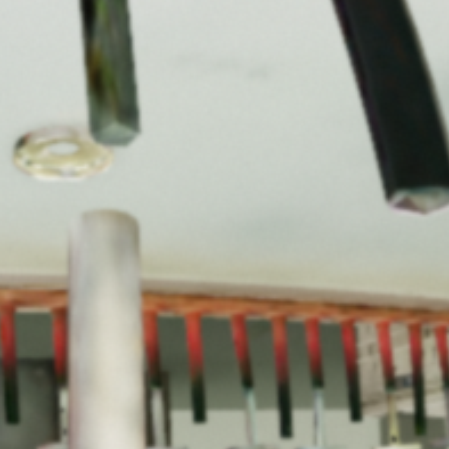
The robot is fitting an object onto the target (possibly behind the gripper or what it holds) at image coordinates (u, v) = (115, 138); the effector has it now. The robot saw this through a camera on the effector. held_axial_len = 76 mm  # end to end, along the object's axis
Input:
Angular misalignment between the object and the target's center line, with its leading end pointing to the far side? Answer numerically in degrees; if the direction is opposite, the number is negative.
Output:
8
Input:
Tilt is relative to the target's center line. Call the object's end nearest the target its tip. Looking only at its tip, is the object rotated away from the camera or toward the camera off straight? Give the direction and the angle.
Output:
Away from the camera, 8°
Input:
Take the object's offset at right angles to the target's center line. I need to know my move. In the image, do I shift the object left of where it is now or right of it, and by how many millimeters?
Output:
Right of it, 2.7 mm
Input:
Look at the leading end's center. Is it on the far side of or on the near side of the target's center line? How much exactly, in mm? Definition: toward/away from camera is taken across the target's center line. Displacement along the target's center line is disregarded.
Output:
far side, 4.8 mm
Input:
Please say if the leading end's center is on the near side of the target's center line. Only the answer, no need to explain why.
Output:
no
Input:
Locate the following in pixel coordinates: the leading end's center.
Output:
(103,226)
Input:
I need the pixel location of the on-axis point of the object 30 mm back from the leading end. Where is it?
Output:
(106,392)
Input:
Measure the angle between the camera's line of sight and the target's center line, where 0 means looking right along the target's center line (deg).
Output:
63 degrees
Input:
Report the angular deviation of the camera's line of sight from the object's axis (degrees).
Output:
62 degrees
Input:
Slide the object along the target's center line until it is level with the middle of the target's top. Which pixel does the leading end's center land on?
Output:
(100,150)
